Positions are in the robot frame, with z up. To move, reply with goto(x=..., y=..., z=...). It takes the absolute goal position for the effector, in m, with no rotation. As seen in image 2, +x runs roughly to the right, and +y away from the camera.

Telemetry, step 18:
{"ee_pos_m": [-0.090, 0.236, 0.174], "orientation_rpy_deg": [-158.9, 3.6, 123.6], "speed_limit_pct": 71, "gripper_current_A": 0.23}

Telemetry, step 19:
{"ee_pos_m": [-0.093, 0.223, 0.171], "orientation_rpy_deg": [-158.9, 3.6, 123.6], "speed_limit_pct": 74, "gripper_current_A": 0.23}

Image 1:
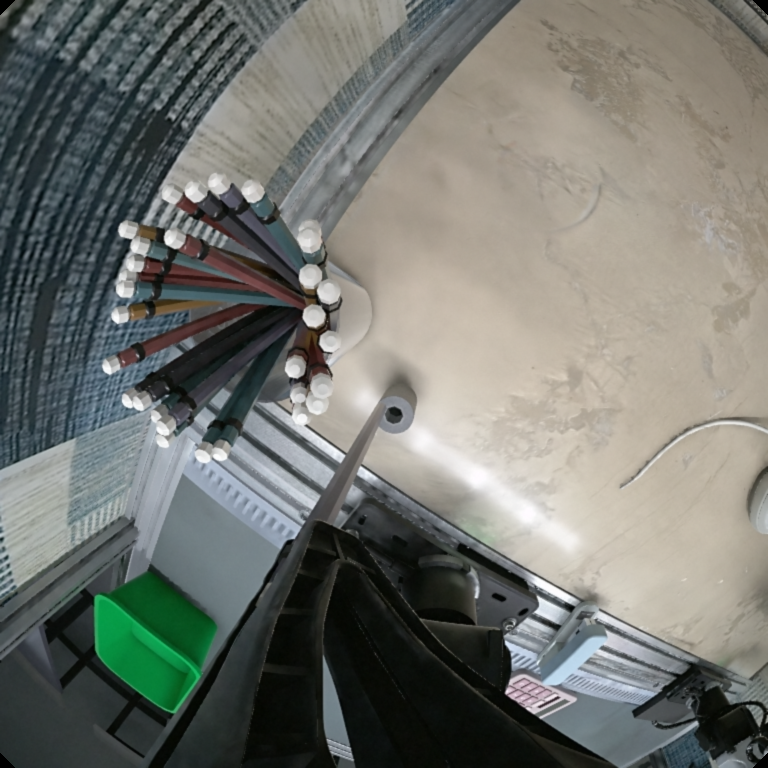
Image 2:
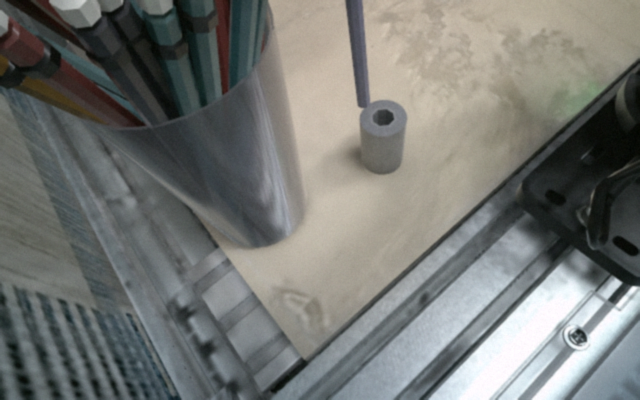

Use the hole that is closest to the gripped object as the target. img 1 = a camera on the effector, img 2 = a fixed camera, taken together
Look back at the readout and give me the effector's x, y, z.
[-0.093, 0.223, 0.171]
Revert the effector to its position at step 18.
goto(x=-0.090, y=0.236, z=0.174)
